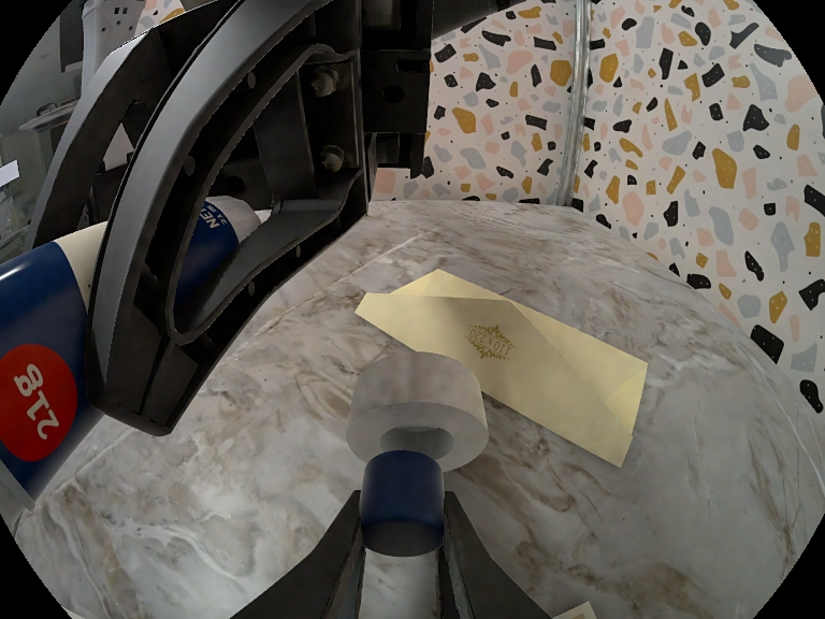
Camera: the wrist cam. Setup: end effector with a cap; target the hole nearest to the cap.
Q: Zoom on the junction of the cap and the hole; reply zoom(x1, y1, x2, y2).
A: zoom(270, 310, 520, 560)
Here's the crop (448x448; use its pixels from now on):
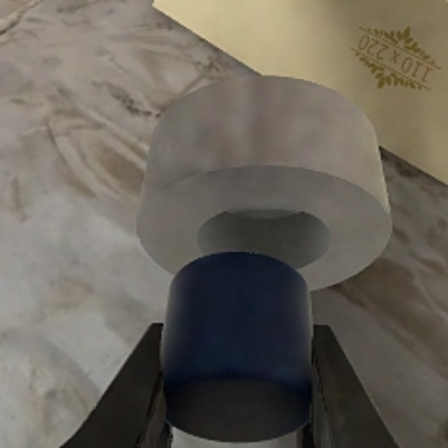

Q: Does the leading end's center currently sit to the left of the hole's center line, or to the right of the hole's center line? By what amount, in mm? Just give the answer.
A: 4.6 mm left

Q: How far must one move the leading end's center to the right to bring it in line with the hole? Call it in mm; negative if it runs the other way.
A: +4.6

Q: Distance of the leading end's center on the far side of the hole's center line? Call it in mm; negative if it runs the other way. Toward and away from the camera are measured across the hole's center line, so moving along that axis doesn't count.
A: -3.1

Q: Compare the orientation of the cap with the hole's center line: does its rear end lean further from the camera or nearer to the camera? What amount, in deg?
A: 15° nearer

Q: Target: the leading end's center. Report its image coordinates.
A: (239, 298)

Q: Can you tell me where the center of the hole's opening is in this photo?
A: (264, 242)

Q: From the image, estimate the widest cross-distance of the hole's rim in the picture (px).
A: 134

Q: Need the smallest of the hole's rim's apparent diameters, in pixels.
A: 68

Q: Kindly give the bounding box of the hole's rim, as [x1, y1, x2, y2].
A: [196, 205, 331, 273]

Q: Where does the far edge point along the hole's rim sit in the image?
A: (262, 273)

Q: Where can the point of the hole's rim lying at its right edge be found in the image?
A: (331, 242)

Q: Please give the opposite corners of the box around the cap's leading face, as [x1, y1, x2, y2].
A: [169, 250, 309, 337]

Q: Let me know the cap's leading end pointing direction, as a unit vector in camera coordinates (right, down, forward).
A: [0.00, -0.34, 0.94]

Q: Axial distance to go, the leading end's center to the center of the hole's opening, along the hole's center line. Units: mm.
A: 14.5 mm

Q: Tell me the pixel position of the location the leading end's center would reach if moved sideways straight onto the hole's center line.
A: (263, 305)

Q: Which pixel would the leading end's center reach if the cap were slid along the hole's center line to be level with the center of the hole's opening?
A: (241, 234)

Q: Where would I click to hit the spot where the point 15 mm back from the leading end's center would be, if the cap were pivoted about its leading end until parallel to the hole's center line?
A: (237, 371)
